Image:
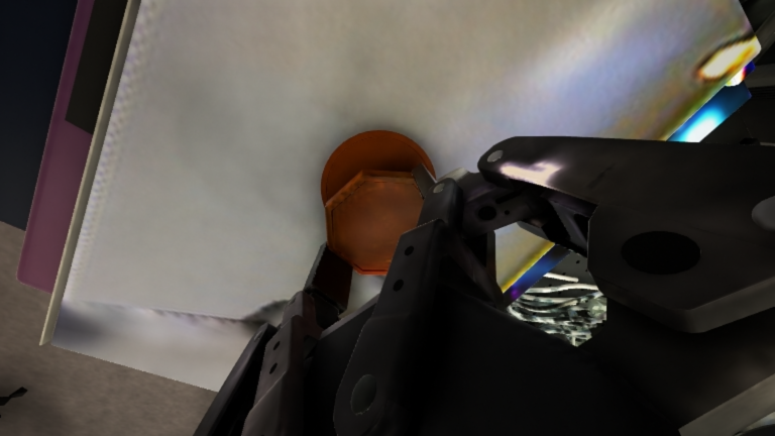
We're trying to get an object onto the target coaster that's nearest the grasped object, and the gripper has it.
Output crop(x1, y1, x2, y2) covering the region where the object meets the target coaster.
crop(270, 40, 550, 320)
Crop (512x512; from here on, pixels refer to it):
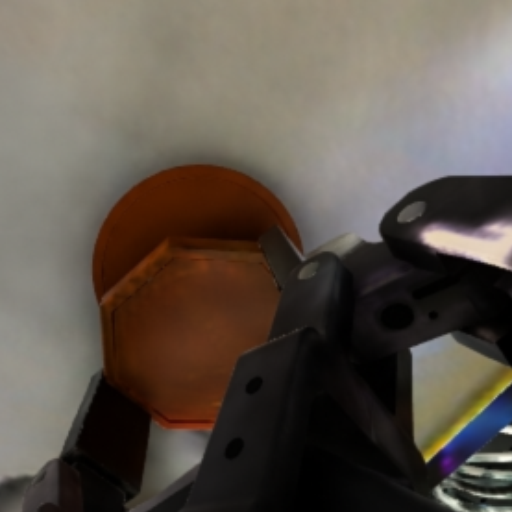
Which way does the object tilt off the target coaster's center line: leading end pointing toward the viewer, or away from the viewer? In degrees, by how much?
Toward, 7°
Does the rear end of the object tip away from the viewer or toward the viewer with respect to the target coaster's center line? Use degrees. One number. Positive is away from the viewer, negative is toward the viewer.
7
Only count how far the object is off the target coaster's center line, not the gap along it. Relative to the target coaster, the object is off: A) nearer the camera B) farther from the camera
B
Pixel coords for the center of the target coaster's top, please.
(199, 278)
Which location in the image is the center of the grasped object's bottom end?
(208, 338)
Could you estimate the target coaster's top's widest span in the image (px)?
213 px
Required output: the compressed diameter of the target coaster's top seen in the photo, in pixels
206 px
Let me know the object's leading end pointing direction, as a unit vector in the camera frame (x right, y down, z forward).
[-0.08, -0.50, 0.86]
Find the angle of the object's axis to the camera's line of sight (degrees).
32°
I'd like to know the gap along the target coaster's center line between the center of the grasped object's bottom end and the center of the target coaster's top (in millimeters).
8 mm
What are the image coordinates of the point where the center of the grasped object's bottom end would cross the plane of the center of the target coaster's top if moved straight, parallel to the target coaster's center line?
(207, 327)
